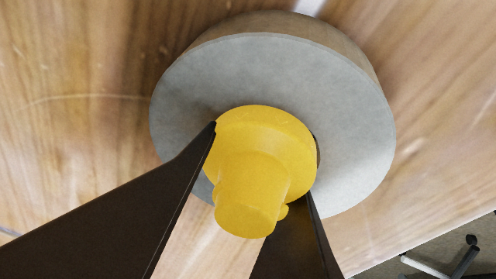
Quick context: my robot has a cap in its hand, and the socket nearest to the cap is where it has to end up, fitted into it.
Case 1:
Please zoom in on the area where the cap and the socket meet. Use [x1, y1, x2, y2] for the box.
[120, 49, 350, 279]
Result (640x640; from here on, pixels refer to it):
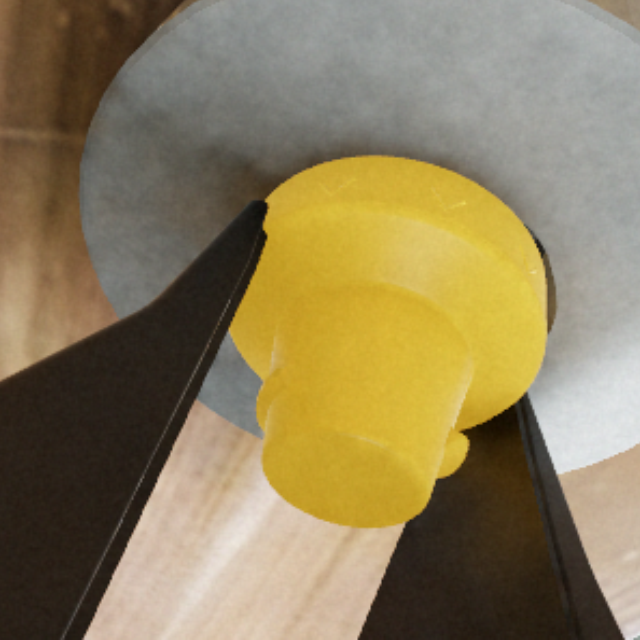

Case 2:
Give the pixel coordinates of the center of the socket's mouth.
(395, 297)

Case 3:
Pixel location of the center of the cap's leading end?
(390, 284)

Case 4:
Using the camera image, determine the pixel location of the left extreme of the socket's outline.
(245, 264)

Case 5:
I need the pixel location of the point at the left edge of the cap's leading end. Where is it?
(245, 252)

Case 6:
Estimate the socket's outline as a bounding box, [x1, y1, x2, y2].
[245, 166, 556, 397]

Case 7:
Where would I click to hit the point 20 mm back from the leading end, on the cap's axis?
(362, 401)

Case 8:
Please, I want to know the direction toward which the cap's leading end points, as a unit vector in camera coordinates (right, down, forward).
[0.19, -0.63, 0.75]

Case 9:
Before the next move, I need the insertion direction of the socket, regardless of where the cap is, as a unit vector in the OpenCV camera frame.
[0.18, -0.63, 0.75]

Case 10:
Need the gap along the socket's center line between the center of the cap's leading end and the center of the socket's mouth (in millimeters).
2

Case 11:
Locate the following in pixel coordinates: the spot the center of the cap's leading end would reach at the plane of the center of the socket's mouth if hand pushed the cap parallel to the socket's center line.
(392, 275)

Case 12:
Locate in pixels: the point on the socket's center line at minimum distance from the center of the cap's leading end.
(394, 305)

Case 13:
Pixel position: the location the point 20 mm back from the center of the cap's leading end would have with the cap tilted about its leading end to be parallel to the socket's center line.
(364, 402)

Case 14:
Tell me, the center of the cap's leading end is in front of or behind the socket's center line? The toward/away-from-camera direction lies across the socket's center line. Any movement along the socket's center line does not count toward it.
In front

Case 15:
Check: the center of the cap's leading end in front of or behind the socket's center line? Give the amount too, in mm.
4 mm in front

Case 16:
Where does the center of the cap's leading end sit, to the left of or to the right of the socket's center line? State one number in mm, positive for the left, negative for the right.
1

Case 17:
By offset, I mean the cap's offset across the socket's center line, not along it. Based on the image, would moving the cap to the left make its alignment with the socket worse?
Yes

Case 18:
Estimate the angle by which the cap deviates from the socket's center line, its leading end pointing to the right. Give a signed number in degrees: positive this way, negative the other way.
1

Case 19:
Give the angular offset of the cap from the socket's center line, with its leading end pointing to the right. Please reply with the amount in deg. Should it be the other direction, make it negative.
1
